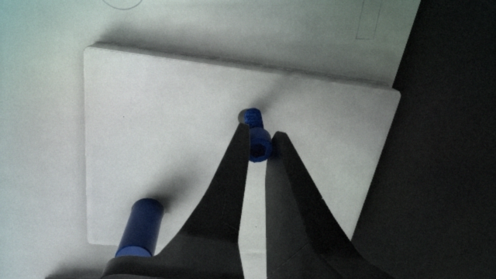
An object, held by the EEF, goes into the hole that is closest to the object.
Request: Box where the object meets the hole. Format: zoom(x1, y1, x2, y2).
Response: zoom(200, 70, 300, 170)
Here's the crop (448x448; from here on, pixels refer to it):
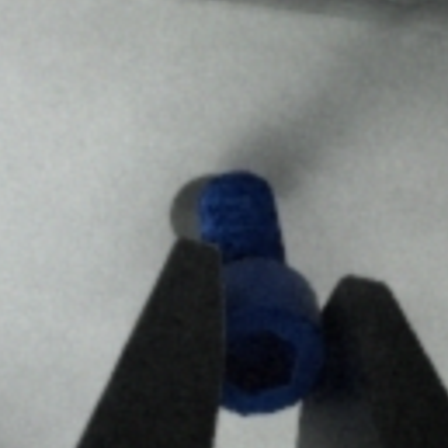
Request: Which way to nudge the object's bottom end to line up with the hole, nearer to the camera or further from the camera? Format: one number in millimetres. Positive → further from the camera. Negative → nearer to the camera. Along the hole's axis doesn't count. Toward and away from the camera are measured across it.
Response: 1
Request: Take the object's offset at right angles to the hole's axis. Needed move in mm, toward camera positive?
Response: -1 mm
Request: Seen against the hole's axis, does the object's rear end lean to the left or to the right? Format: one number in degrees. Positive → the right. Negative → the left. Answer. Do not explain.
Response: -7
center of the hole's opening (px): (212, 215)
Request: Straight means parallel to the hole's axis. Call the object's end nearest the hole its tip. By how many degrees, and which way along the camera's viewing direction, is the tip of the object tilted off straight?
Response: 11° toward the camera
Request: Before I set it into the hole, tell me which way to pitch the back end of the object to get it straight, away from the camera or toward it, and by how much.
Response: Toward the camera by 11°
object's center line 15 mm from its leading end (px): (247, 279)
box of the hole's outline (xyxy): [171, 175, 253, 253]
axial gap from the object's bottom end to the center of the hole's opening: 2 mm
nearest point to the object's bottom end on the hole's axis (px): (214, 221)
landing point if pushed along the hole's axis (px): (233, 195)
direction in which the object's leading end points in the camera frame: [-0.06, -0.57, 0.82]
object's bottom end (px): (235, 201)
